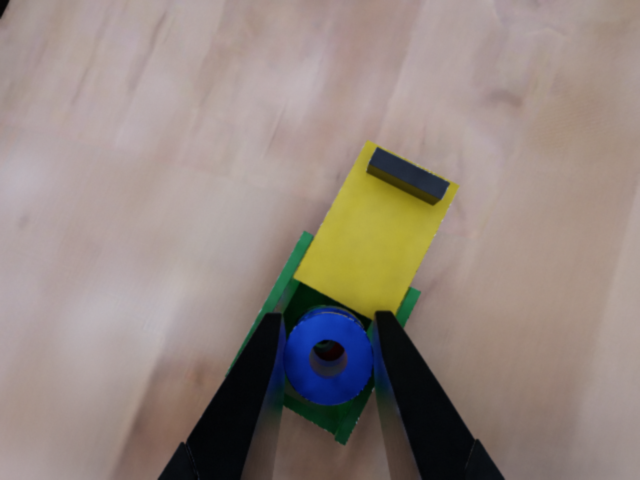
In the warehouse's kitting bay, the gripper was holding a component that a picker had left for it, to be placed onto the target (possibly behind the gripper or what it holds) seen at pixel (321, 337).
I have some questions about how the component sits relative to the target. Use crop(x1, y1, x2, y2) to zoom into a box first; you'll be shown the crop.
crop(250, 260, 400, 410)
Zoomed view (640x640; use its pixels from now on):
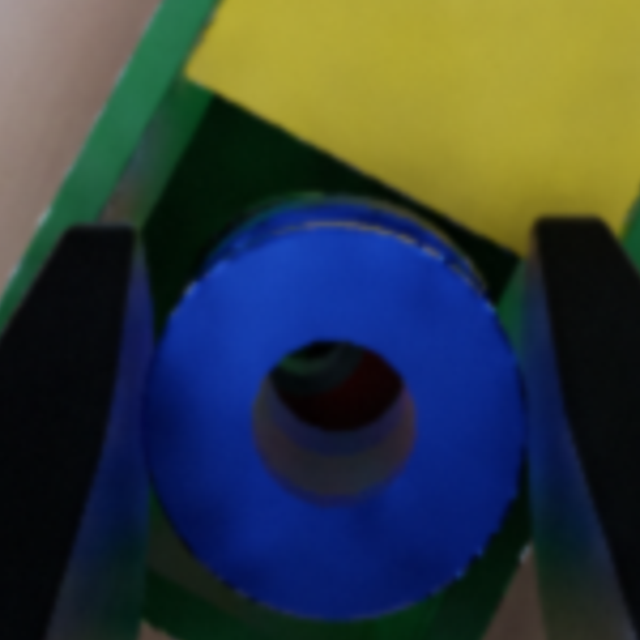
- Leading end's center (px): [337, 360]
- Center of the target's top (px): [304, 330]
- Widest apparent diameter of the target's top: 272 px
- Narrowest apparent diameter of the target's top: 263 px
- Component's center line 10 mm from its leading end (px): [335, 403]
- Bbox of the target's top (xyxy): [172, 197, 437, 467]
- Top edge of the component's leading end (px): [337, 193]
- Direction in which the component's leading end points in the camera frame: [0.04, 0.06, 1.00]
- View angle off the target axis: 8.1 degrees
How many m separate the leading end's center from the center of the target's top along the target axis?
Unclear when looking along the axis: about 0.014 to 0.027 m. A side view would settle it.
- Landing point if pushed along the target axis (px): [338, 320]
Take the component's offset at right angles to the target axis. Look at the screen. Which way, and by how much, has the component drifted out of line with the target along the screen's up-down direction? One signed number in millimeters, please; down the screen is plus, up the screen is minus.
-1 mm
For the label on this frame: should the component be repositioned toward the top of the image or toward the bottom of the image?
Bottom
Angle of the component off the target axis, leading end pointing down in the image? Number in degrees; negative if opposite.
-3.8
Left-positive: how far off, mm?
-2 mm
